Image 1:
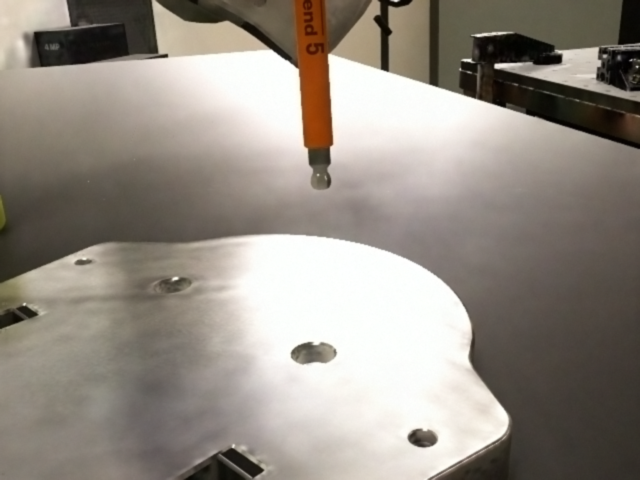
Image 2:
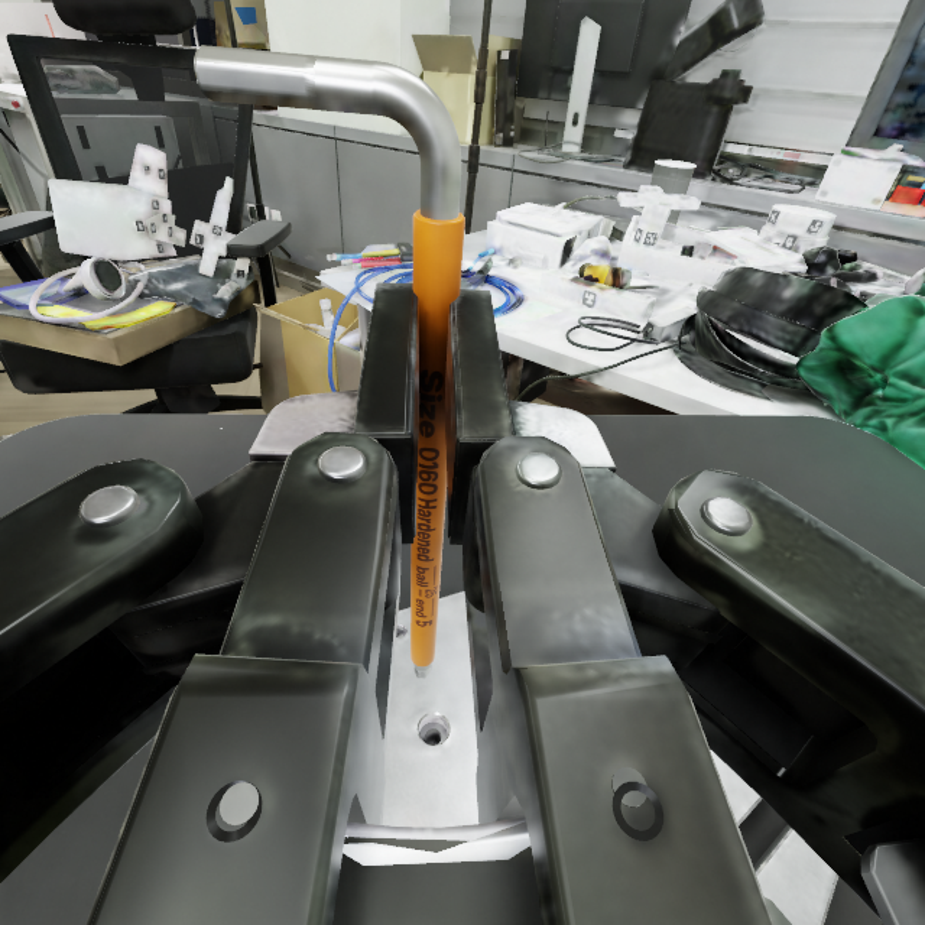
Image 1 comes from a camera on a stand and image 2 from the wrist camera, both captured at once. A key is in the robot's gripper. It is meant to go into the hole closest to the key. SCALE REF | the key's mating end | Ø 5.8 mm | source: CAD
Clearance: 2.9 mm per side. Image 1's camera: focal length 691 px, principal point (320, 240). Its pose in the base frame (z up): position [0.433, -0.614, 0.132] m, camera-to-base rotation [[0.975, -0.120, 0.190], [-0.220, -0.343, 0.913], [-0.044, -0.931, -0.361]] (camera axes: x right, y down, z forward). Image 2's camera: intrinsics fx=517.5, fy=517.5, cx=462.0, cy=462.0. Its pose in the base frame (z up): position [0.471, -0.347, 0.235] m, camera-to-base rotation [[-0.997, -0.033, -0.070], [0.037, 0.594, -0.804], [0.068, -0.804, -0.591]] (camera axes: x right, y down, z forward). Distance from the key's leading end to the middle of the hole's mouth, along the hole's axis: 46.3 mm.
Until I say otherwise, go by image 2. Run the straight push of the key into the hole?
Not yet. Tilt the key's top 5° away from the camera, pivoting on its bottom. Shift the key 5 mm right and 5 mm away from the camera. Then push it straight in.
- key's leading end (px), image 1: (321, 188)
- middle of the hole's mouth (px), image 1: (313, 353)
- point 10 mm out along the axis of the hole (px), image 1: (311, 321)
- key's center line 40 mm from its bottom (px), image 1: (311, 31)
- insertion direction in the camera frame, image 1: [0.04, 0.93, 0.36]
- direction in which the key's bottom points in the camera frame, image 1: [0.06, 0.96, 0.28]
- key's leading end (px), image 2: (422, 672)
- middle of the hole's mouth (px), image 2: (433, 728)
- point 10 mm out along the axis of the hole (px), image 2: (434, 715)
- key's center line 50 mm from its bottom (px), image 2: (425, 581)
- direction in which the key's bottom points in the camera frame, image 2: [-0.07, 0.75, 0.66]
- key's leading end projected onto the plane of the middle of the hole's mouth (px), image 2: (419, 741)
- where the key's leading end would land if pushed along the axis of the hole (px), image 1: (328, 342)
